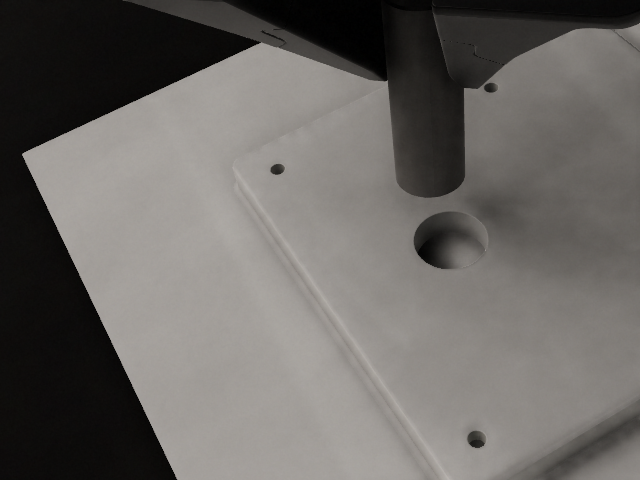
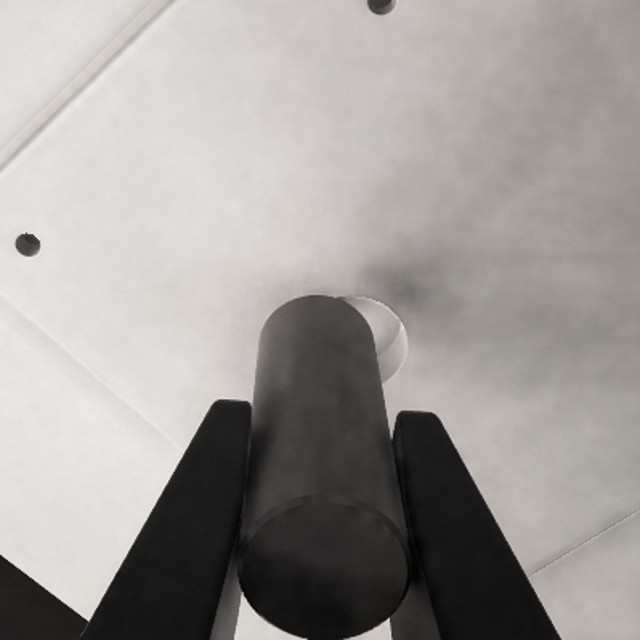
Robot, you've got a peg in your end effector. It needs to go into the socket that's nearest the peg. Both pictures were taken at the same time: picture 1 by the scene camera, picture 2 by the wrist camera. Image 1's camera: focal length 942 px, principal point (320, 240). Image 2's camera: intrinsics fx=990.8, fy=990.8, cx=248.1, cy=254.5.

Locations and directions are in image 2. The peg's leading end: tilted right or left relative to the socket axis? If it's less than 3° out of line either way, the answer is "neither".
neither

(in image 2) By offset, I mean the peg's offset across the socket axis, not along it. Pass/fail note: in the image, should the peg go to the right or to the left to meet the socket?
To the right

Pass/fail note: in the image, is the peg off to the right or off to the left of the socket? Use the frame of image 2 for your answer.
Off to the left

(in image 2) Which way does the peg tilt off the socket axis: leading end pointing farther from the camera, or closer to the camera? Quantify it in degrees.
farther, 6.9°

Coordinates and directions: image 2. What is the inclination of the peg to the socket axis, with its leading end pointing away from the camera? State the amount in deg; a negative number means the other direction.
6.9

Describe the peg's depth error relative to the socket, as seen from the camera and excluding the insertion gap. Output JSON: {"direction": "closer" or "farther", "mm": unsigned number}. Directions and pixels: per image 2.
{"direction": "closer", "mm": 8}
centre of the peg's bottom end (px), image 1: (430, 175)
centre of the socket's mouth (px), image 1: (450, 239)
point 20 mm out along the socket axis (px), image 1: (447, 183)
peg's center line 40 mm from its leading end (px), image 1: (423, 26)
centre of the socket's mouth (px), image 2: (349, 346)
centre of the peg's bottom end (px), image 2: (316, 347)
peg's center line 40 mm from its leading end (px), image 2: (322, 515)
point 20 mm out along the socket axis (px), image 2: (357, 423)
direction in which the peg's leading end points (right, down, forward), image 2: [0.05, -0.33, 0.94]
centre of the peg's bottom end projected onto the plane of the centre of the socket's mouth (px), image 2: (314, 301)
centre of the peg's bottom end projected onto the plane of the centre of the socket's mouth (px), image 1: (432, 211)

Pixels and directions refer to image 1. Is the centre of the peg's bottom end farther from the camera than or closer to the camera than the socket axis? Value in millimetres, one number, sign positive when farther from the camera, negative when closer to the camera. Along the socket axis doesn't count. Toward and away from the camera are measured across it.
9

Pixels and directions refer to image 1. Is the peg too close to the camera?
No.
